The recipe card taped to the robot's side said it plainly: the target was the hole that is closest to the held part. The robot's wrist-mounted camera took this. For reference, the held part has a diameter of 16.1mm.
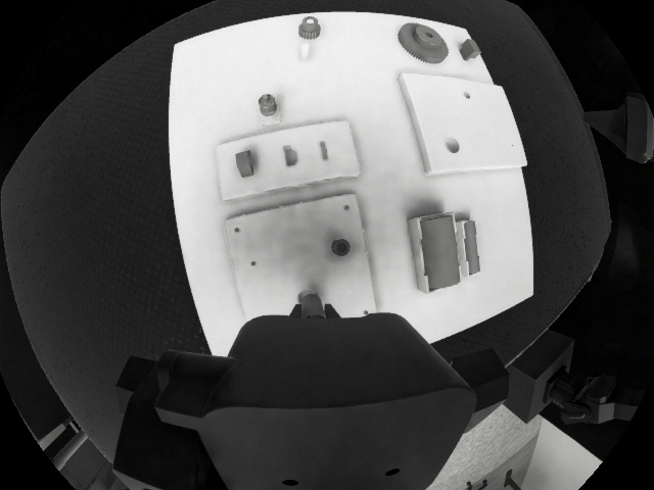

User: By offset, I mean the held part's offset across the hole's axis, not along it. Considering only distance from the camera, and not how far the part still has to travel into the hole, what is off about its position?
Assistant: It is too far from the camera

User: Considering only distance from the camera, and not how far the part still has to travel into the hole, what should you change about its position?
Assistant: Move it closer to the camera

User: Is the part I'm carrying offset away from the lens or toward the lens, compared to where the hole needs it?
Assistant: It's offset away from the lens.

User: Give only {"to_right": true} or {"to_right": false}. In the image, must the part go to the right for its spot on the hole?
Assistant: {"to_right": false}

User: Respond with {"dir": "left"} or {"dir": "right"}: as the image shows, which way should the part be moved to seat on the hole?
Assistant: {"dir": "left"}
